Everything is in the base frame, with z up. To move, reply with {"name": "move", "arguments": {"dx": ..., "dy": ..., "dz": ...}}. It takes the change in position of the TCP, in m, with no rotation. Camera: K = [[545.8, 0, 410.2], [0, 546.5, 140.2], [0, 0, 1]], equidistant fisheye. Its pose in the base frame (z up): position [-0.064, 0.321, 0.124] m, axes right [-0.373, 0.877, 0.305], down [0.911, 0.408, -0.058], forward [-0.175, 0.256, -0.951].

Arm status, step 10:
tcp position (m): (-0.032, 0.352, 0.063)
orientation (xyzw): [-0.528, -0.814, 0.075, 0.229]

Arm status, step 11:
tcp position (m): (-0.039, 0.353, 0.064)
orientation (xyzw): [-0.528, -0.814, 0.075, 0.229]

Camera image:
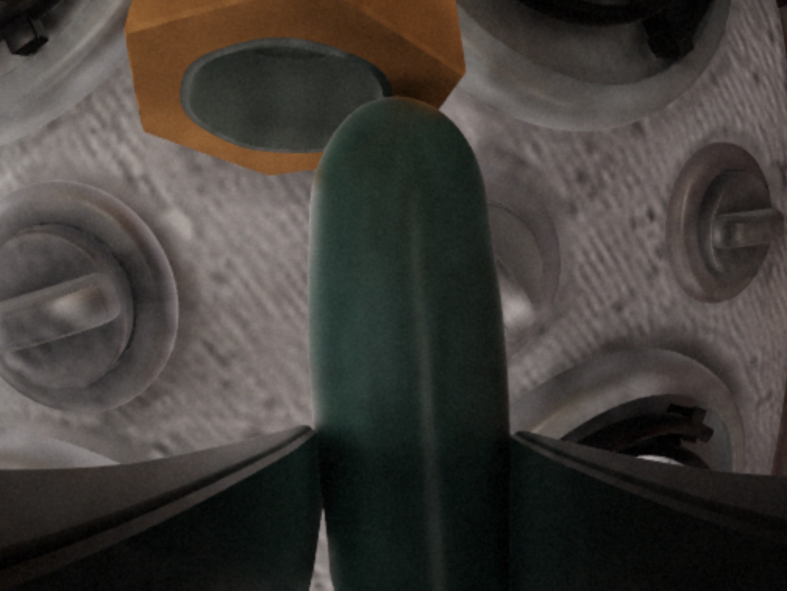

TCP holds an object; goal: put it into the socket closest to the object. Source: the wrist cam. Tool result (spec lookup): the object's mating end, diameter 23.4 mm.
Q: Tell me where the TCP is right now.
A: (-0.039, 0.353, 0.064)

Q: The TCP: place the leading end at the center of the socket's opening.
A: {"name": "move", "arguments": {"dx": 0.006, "dy": -0.013, "dz": -0.004}}

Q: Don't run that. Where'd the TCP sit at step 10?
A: (-0.032, 0.352, 0.063)

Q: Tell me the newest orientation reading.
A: [-0.528, -0.814, 0.075, 0.229]
